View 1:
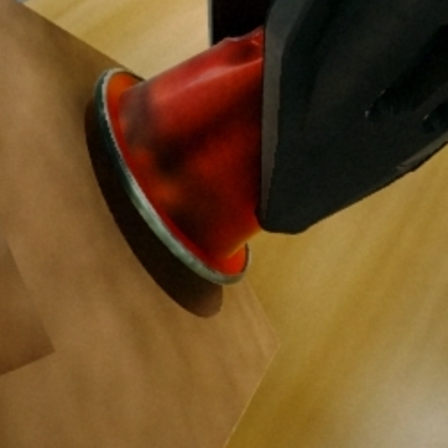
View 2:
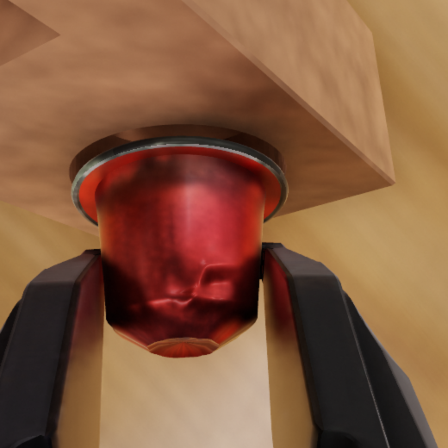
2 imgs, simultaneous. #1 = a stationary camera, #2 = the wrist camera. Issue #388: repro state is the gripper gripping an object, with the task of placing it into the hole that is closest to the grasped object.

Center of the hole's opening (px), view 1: (159, 202)
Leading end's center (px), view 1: (173, 176)
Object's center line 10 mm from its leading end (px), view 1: (227, 141)
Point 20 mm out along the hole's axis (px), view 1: (272, 142)
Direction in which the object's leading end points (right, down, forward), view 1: [-0.84, 0.53, 0.11]
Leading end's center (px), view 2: (180, 192)
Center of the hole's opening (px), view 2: (178, 176)
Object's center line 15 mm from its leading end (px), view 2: (182, 272)
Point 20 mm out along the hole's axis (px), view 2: (181, 283)
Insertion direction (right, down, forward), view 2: [-0.05, -0.92, 0.38]
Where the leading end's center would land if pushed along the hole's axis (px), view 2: (180, 168)
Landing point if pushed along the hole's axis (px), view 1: (148, 189)
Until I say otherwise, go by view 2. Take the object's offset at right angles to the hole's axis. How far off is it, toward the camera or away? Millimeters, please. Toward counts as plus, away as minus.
+3 mm
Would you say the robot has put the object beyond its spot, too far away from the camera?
No
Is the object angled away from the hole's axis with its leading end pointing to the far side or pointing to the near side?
Far side
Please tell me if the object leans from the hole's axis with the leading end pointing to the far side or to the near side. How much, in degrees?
5.6° to the far side
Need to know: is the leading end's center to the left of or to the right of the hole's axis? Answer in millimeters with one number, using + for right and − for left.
0
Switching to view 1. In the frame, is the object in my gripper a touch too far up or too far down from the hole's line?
up
